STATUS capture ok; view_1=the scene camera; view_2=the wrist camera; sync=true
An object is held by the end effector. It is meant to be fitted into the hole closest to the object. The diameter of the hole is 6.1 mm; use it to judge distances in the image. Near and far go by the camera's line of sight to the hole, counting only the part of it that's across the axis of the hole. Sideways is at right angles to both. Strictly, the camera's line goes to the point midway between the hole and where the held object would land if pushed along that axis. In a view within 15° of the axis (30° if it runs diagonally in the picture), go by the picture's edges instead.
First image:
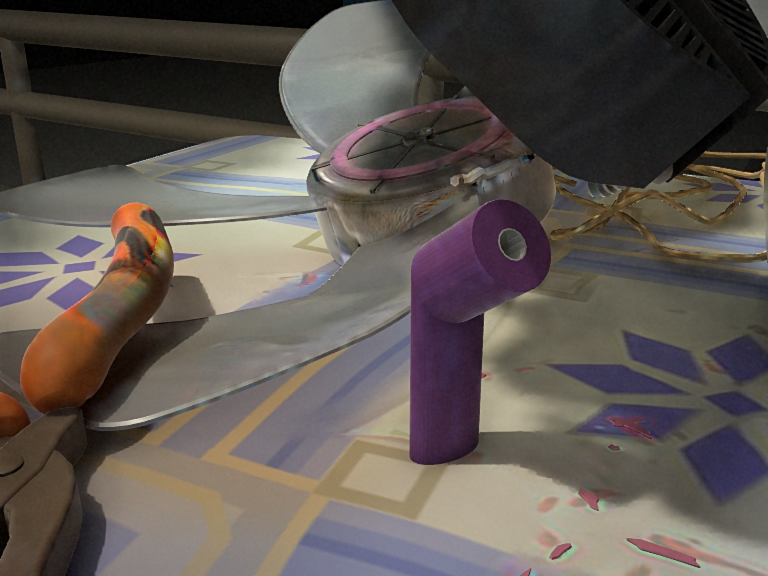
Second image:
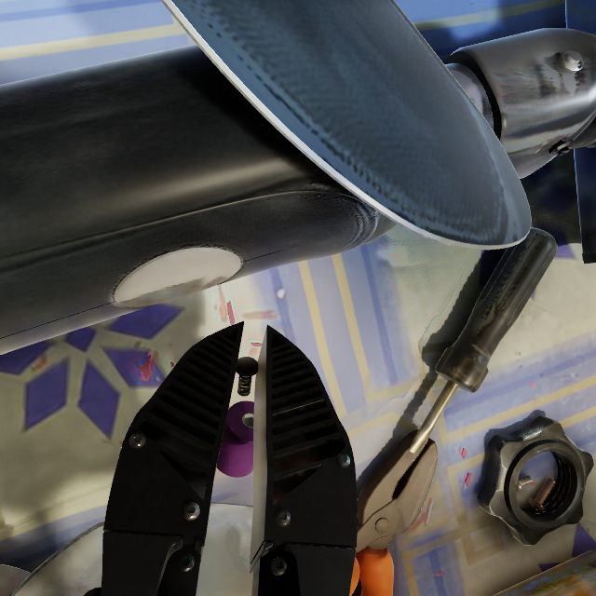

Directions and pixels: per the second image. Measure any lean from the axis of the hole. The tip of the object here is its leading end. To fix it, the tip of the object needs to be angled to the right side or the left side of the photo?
It needs to be angled to the left side.

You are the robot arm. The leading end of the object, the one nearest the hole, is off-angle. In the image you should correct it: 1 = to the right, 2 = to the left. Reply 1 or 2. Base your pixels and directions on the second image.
2

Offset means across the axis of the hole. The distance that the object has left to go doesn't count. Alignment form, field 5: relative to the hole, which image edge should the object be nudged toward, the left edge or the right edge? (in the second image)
Right edge

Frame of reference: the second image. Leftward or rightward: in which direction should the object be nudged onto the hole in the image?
Rightward

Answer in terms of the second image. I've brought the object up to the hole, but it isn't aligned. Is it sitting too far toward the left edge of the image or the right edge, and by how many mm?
The left edge, 6.1 mm

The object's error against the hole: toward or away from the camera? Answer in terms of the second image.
Toward

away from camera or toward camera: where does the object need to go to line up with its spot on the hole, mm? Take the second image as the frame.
away from camera, 4.7 mm
